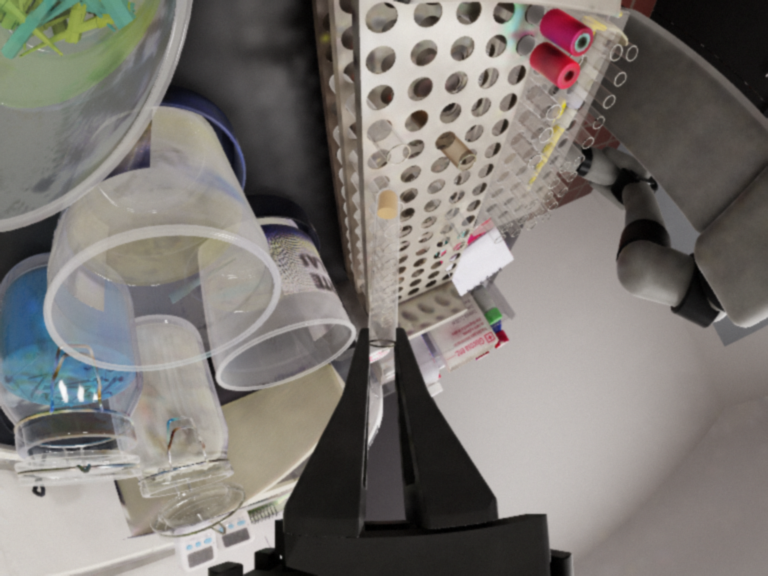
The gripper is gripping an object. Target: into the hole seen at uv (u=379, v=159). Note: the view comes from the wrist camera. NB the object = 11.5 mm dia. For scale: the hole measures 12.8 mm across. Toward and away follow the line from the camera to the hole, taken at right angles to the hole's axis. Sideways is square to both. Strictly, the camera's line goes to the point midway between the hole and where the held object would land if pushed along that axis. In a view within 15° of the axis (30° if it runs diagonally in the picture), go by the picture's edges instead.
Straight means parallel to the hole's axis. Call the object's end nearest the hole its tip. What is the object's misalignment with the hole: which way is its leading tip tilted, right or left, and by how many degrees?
Right, 27 degrees

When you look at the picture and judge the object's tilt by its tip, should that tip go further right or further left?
The tip should go further left.

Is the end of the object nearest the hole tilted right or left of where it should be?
right

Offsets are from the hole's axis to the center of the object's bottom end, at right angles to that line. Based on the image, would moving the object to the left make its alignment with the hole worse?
Yes

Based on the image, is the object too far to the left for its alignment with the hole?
Yes

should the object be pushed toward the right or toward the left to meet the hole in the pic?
toward the right

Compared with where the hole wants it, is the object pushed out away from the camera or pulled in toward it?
Pushed out
